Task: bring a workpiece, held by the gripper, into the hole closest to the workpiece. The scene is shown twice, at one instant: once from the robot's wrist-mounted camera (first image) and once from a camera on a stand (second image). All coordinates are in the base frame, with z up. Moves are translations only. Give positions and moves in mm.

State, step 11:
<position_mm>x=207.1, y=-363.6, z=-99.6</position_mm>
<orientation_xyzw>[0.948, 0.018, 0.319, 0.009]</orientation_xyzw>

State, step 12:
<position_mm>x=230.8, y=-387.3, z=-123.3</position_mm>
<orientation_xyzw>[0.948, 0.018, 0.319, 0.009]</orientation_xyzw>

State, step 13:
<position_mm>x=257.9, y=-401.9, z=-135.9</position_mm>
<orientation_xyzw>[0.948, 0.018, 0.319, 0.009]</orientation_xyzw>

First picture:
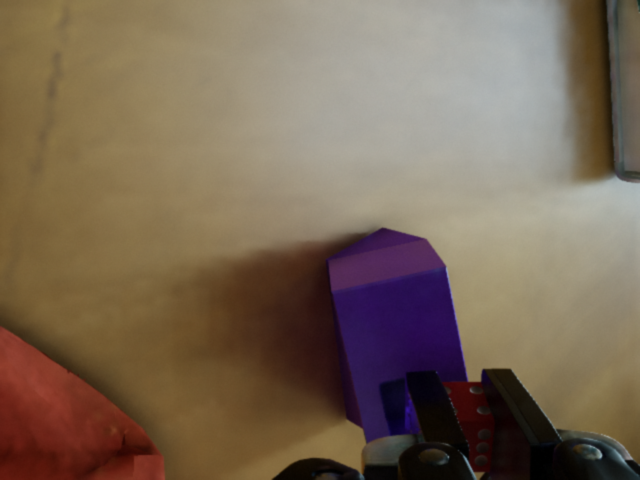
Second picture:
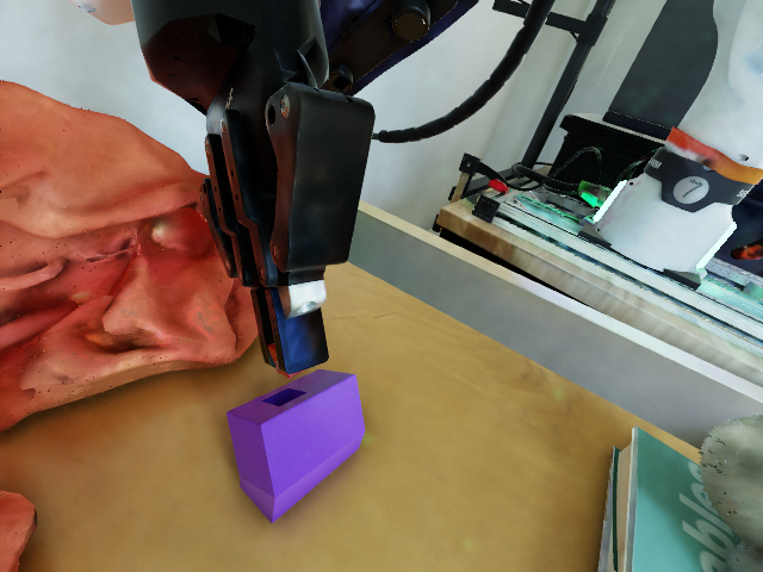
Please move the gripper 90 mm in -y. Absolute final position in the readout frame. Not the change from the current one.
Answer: x=257.9, y=-491.9, z=-135.9

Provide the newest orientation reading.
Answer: [0.948, 0.018, 0.319, 0.009]

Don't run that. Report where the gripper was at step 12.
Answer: x=230.8, y=-387.3, z=-123.3
